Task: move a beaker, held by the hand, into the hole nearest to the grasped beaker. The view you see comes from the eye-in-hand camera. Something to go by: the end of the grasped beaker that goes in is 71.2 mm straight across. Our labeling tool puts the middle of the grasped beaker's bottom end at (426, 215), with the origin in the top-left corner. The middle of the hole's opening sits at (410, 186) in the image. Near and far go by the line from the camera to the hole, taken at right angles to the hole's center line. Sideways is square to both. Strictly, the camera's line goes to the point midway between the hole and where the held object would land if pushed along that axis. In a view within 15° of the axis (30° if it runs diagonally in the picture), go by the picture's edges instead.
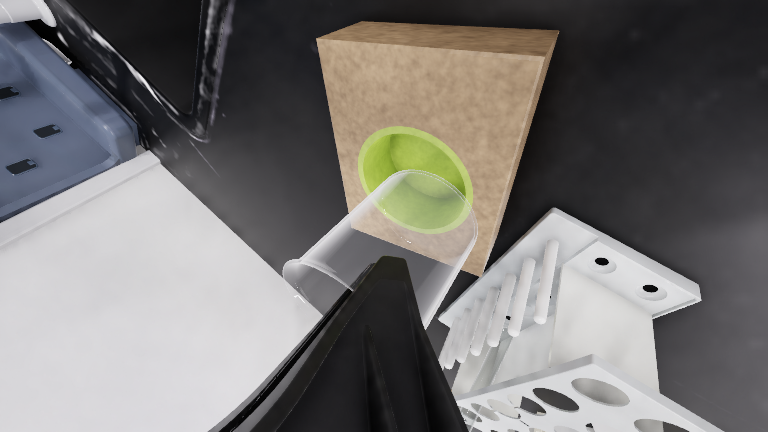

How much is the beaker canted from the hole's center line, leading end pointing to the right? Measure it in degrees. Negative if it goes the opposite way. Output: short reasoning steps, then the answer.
Leading end at (426, 215)
30 mm back along its center line: (403, 243)
If it were straight, that would be at (406, 245)
The difference has a component of 3.6 px to the left
At about 1.67 px/mm, that's 3.6 / 1.67 = 2.2 mm
Its back end leans asin(2.2 / 30) = 4° that way, so its leading end points to the right
=> 4
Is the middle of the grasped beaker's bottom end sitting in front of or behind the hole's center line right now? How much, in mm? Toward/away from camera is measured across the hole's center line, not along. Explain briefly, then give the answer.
Leading end at (426, 215), hole at (410, 186)
Gap along the axis ≈ 3.9 mm
Pushed straight in, it lands at (429, 211)
Its miss has a component of 10.1 px away from the viewer
Scale that way ≈ 1.07 px/mm
Offset = 10.1 / 1.07 = 9.4 mm
=> Behind, 9.4 mm
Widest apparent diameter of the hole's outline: 113 px
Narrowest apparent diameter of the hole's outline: 83 px
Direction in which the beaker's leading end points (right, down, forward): [0.55, -0.58, 0.60]
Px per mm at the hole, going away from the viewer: 1.1
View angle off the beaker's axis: 47°
